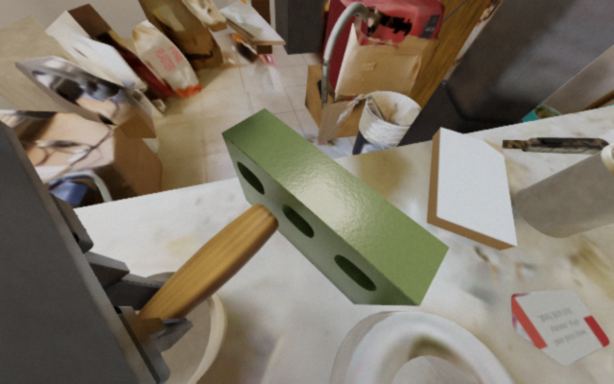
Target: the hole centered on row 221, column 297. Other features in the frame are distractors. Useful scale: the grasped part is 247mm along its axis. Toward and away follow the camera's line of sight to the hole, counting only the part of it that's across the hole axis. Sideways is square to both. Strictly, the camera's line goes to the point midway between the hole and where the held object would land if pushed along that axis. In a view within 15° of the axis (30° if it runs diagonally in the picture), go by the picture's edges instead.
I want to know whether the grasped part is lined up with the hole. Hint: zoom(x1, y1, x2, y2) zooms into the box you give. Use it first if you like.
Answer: zoom(100, 100, 360, 360)
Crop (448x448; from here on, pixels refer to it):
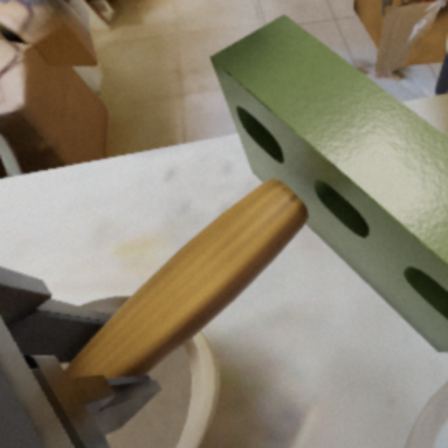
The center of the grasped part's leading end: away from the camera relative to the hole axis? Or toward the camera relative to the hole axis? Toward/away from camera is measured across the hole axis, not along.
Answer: away
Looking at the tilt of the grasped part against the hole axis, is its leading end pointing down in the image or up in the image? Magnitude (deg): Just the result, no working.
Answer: up, 1.2°
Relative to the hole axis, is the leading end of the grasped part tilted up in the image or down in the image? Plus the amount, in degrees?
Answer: up, 1.2°
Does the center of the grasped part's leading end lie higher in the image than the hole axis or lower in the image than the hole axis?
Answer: higher
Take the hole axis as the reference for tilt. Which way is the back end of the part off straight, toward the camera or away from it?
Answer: Away from the camera, by 4.3°.
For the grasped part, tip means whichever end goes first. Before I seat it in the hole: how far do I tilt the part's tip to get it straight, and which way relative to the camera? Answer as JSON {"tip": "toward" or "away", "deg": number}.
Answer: {"tip": "away", "deg": 4.3}
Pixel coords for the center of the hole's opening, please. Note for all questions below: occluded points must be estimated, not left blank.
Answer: x=340, y=209
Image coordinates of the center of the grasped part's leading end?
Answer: x=293, y=195
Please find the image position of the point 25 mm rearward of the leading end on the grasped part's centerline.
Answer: x=248, y=237
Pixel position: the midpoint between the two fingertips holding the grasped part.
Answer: x=114, y=367
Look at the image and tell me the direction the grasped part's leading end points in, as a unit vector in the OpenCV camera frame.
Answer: [0.68, -0.65, 0.35]
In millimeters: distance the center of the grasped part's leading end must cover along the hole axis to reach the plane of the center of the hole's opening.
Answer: 8 mm
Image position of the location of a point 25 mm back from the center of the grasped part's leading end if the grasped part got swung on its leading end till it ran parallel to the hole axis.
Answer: x=247, y=235
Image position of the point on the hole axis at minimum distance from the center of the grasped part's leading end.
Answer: x=326, y=222
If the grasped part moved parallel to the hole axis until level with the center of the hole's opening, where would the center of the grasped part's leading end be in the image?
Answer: x=307, y=183
